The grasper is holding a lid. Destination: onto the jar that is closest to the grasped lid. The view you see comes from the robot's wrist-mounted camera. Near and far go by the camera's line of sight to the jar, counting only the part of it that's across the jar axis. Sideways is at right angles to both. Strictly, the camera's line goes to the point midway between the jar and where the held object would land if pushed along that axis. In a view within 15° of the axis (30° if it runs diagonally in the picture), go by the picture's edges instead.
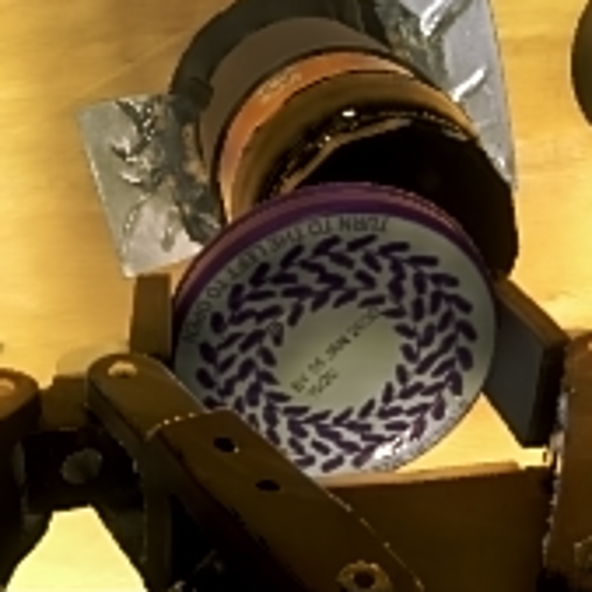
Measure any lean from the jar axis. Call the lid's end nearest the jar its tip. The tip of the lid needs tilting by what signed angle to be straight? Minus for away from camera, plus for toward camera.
-3.9°

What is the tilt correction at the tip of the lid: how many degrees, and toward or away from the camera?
3.9° away from the camera

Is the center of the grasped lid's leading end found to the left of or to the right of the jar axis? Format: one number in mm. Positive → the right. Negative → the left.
-20.1

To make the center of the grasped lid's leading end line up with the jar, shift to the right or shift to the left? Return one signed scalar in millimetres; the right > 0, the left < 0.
20.1
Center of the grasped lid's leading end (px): (331, 338)
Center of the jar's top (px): (398, 257)
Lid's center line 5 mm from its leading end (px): (336, 352)
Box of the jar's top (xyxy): [265, 125, 519, 373]
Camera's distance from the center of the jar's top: 18.2 cm
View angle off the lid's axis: 34.5°
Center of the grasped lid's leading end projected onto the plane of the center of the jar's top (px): (313, 290)
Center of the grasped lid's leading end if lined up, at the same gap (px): (427, 300)
